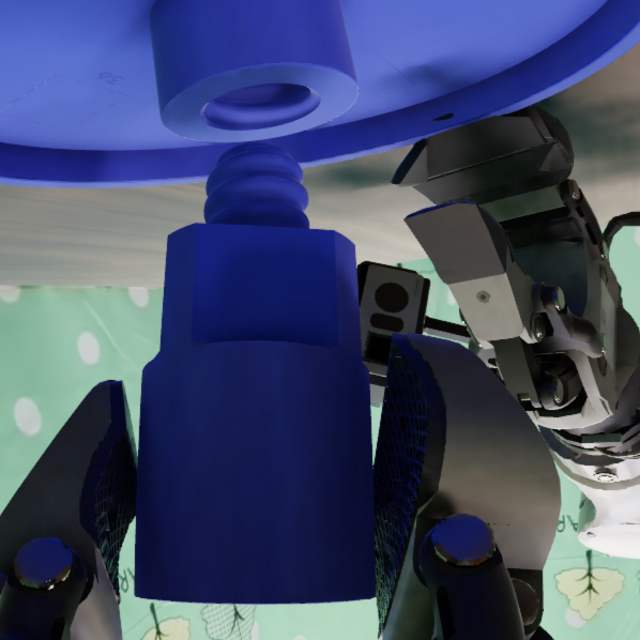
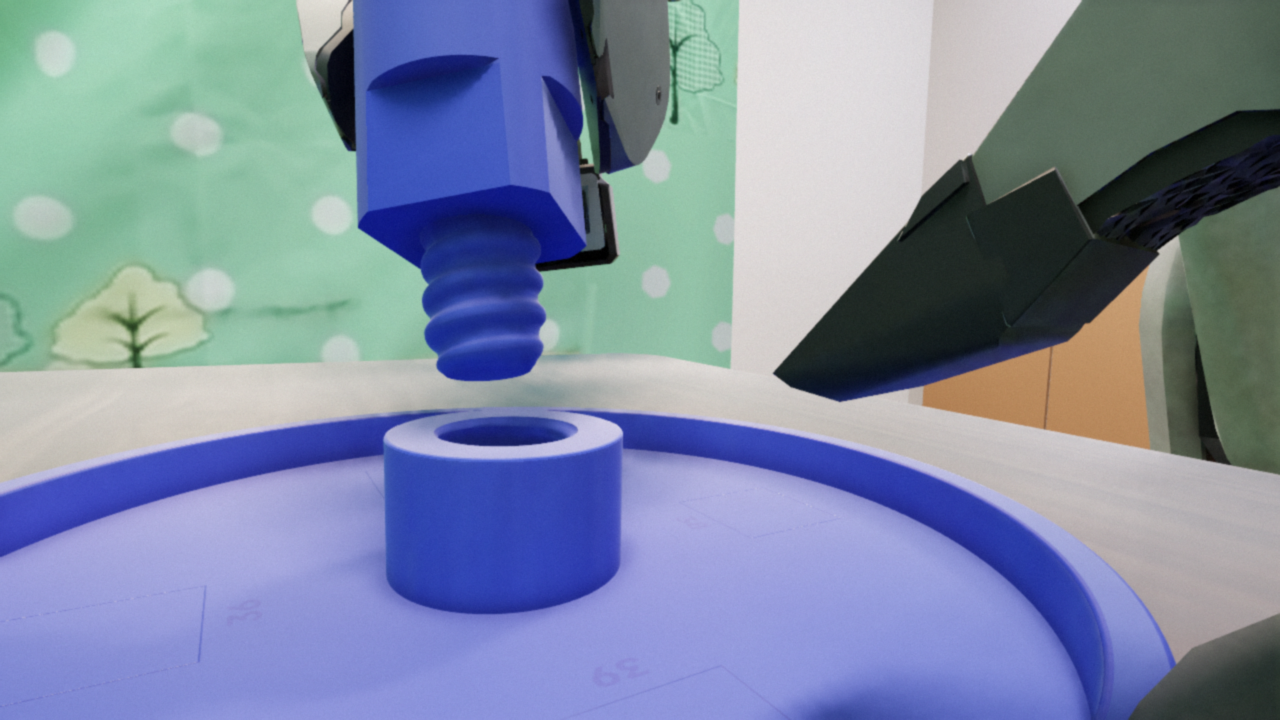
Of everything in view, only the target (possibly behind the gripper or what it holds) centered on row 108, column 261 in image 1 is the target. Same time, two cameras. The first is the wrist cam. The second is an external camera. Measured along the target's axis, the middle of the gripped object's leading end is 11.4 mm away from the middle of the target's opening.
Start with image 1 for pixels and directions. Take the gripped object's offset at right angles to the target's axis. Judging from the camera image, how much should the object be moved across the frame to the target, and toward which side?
2.9 mm toward the right
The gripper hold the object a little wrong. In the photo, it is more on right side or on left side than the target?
Left side
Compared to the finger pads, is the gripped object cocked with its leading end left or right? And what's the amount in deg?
right, 1 degree
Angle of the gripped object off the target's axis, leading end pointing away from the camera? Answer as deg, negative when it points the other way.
18
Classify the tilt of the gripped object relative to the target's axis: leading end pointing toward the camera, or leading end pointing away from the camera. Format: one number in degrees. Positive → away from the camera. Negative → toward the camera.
18
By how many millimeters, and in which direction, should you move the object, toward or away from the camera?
3.5 mm toward the camera
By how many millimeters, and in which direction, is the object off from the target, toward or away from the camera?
3.5 mm away from the camera
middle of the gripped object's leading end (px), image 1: (256, 163)
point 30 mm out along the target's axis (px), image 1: (281, 240)
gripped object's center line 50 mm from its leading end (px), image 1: (255, 382)
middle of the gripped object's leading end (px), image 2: (488, 372)
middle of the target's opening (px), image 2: (507, 430)
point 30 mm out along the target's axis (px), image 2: (507, 268)
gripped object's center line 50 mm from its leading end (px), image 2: (472, 123)
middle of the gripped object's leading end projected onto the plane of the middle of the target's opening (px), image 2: (488, 434)
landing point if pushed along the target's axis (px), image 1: (249, 116)
